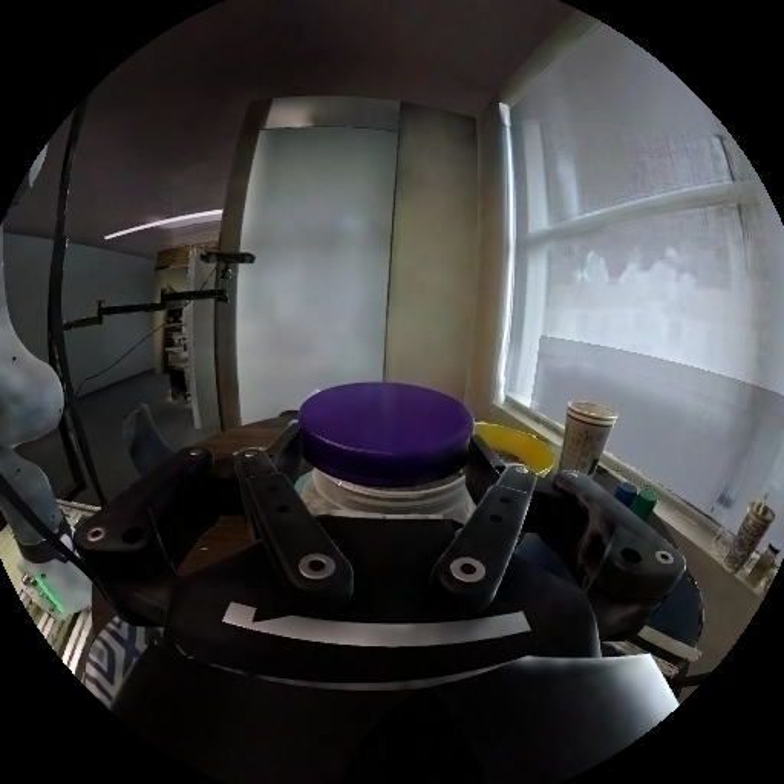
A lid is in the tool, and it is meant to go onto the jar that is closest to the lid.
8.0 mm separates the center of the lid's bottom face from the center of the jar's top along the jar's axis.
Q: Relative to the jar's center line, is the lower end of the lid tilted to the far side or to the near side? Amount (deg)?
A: Far side, 6 deg
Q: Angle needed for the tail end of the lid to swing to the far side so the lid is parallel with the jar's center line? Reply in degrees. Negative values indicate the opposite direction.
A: 6
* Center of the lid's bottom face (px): [385, 433]
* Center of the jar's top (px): [395, 448]
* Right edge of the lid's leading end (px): [472, 437]
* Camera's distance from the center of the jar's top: 15.9 cm
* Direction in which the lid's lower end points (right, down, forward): [-0.06, 0.94, 0.33]
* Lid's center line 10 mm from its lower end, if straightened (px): [386, 415]
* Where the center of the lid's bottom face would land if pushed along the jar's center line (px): [384, 446]
